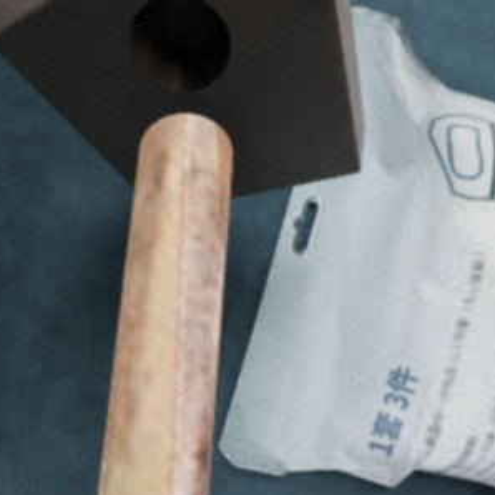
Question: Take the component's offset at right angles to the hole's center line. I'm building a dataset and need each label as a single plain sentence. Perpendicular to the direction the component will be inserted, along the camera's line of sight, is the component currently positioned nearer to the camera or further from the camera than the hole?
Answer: It is positioned further from the camera.

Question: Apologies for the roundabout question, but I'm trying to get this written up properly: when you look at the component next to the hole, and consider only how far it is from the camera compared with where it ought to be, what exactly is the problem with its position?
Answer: It's too far from the camera

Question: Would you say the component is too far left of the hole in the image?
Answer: No

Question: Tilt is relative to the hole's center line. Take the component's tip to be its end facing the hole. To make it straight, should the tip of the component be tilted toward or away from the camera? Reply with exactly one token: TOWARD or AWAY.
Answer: TOWARD
